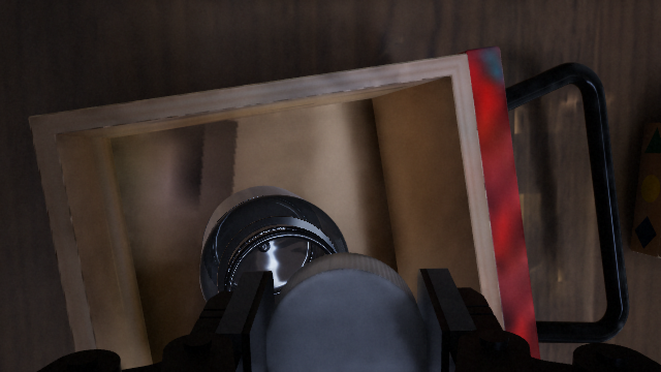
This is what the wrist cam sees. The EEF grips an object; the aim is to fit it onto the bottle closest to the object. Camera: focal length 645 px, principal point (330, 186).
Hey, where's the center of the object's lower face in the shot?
(345, 324)

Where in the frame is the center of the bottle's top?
(287, 291)

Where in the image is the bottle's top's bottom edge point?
(288, 353)

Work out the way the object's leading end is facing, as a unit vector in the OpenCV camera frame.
[0.02, -0.09, 1.00]

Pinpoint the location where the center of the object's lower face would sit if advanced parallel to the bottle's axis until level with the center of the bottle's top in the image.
(336, 312)

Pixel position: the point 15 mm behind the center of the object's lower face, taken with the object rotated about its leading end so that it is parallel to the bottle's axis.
(359, 343)

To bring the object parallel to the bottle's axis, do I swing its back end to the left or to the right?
right

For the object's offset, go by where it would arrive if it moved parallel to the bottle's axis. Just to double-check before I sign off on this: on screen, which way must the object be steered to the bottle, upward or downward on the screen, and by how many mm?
Upward, 6.1 mm
